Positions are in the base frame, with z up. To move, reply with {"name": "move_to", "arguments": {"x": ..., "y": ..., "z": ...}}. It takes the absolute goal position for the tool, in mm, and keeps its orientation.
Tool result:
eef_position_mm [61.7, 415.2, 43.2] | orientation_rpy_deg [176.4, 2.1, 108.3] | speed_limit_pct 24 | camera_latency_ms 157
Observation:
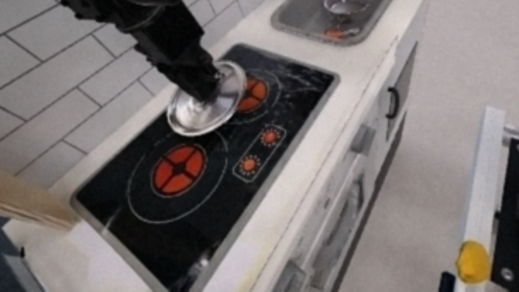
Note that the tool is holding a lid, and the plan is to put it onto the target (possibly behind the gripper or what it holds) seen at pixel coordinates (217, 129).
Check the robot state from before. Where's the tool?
[61.7, 415.2, 43.2]
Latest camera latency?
157 ms
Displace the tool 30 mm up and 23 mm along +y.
{"name": "move_to", "arguments": {"x": 61.7, "y": 438.2, "z": 73.2}}
